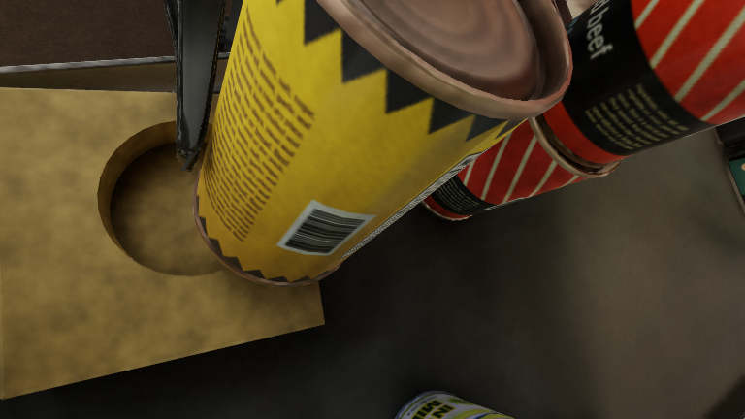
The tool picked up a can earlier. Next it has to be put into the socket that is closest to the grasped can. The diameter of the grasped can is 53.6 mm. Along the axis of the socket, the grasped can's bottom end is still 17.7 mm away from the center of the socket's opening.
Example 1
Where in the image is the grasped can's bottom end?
(282, 206)
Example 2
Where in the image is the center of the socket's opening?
(193, 195)
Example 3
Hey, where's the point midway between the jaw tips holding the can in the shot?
(308, 181)
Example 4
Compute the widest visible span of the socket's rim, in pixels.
178
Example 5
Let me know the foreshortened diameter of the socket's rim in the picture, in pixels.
155
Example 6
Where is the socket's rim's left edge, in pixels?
(98, 185)
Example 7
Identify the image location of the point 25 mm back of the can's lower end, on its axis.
(308, 168)
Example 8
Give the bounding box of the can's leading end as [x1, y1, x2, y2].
[192, 137, 356, 287]
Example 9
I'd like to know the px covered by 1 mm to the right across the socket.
3.2
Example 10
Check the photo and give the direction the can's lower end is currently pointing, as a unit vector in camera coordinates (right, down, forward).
[-0.47, 0.42, 0.78]
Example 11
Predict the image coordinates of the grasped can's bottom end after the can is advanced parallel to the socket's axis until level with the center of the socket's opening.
(272, 217)
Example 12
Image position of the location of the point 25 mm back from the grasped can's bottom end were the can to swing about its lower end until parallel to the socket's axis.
(300, 186)
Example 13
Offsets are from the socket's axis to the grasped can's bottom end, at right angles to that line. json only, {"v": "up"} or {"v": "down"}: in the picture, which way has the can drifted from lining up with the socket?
{"v": "down"}
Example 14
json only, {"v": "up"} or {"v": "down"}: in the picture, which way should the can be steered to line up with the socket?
{"v": "up"}
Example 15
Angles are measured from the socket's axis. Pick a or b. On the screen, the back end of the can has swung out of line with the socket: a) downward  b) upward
b
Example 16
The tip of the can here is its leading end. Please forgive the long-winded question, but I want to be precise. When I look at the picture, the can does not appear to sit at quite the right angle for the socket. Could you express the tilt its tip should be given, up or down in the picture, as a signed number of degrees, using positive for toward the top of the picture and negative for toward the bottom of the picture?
+13°
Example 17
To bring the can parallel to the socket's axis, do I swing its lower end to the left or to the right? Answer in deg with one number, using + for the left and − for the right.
-5
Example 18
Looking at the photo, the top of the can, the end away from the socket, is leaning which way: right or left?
right
